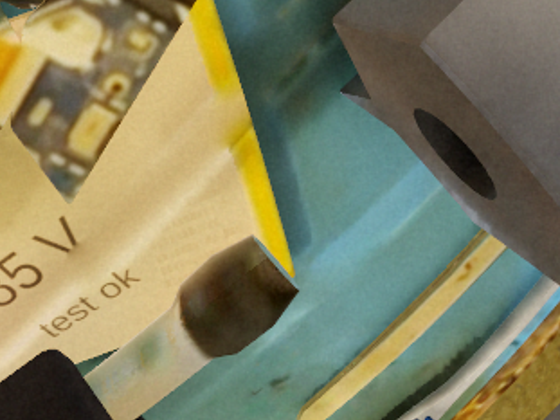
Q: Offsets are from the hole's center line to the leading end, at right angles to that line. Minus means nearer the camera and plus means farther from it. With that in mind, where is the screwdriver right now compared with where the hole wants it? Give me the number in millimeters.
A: -3.0 mm

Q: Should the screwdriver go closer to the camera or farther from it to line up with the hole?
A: Farther

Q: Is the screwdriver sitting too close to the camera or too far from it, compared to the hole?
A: Too close

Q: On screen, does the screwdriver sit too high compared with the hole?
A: Yes

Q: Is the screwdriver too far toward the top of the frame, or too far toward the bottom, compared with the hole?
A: Too far toward the top

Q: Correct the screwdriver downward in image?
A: Yes
